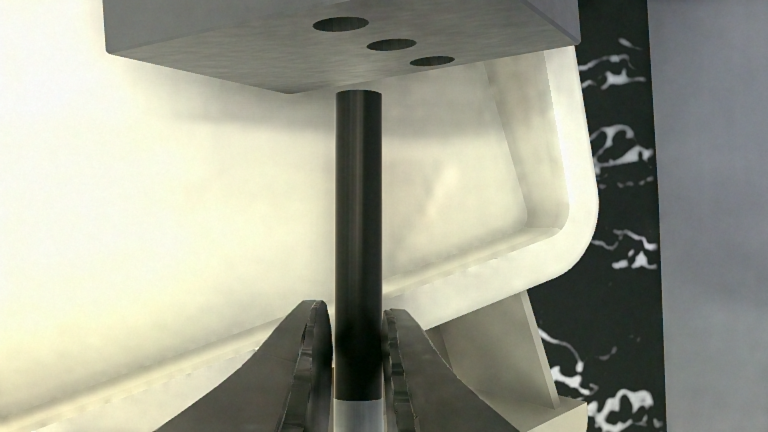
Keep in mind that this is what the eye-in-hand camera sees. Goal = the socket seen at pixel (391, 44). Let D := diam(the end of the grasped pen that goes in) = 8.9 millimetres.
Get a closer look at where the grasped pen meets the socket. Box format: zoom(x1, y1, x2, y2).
zoom(230, 0, 540, 310)
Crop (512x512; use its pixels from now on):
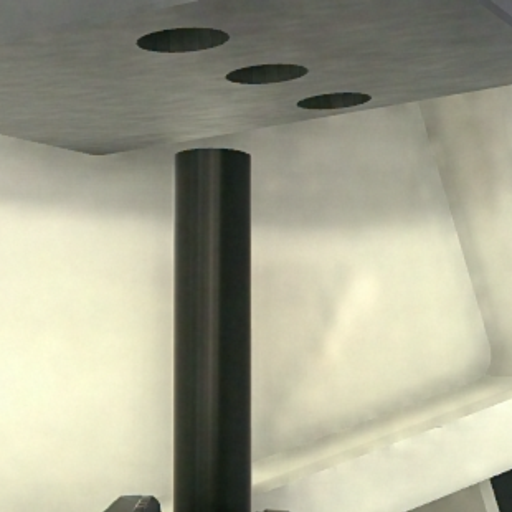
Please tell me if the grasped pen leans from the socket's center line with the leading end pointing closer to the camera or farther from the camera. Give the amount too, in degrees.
2.4° farther
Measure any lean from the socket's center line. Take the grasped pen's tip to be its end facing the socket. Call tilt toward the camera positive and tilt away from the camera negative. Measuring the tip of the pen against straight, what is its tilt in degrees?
-2.4°
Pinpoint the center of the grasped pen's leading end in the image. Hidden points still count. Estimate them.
(212, 156)
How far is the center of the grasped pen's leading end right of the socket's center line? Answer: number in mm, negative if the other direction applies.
-7.0
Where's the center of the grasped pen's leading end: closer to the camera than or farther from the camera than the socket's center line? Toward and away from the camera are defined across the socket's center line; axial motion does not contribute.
Closer
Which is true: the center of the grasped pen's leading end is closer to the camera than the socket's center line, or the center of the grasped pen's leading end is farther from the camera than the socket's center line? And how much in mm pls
1.8 mm closer
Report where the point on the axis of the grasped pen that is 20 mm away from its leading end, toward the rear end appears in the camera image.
(212, 329)
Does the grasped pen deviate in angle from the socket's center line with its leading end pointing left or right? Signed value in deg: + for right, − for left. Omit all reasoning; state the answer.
+4.2
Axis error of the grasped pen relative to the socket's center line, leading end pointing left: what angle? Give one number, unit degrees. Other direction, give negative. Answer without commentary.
-4.2
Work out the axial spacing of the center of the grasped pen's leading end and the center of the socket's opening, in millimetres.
9.5
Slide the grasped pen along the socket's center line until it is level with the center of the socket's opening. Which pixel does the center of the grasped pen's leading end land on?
(206, 75)
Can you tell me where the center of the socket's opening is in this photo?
(266, 74)
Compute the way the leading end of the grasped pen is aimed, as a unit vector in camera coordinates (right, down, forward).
[0.00, -1.00, 0.07]
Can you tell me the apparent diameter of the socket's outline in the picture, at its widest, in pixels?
83
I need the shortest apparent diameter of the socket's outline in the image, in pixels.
19
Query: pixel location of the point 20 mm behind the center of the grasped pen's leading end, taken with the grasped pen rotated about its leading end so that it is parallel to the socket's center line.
(225, 329)
